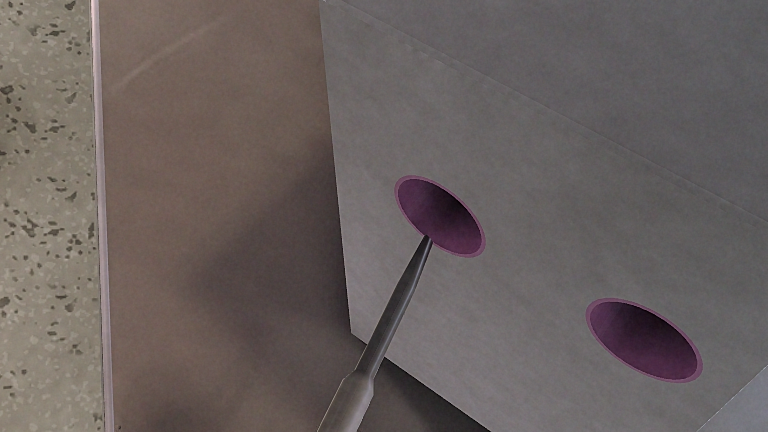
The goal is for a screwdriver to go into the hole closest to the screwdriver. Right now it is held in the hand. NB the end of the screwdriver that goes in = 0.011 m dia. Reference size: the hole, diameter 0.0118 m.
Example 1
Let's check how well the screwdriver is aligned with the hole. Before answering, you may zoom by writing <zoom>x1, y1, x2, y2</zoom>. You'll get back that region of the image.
<zoom>250, 102, 580, 432</zoom>
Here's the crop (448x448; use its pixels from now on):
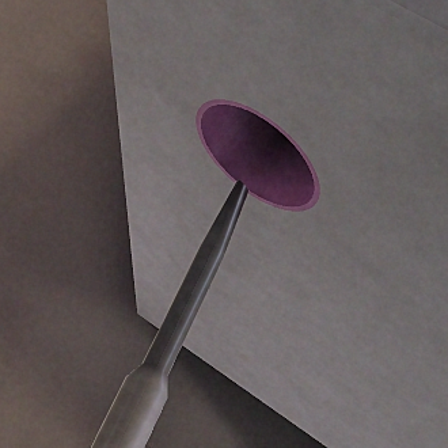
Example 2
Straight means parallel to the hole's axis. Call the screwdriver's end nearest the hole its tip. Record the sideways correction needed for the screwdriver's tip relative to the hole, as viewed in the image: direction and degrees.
Right, 12.9°
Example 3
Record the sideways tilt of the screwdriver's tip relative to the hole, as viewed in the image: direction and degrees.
Left, 12.9°
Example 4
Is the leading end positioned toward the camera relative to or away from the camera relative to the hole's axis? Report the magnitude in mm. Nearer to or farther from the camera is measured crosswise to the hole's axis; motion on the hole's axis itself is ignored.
1.5 mm away
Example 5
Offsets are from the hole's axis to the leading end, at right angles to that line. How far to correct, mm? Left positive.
0.7 mm
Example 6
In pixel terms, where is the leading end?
(243, 185)
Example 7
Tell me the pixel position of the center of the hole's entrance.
(256, 157)
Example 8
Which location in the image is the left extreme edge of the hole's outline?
(203, 112)
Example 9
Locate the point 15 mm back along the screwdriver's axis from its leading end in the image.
(170, 336)
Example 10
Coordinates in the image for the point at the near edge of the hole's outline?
(278, 130)
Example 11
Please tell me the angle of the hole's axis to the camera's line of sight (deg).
61.5
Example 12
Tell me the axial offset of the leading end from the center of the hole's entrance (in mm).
2.1
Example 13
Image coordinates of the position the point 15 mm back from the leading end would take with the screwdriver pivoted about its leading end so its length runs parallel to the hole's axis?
(134, 314)
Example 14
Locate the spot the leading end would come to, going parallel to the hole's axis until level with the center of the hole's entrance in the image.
(257, 168)
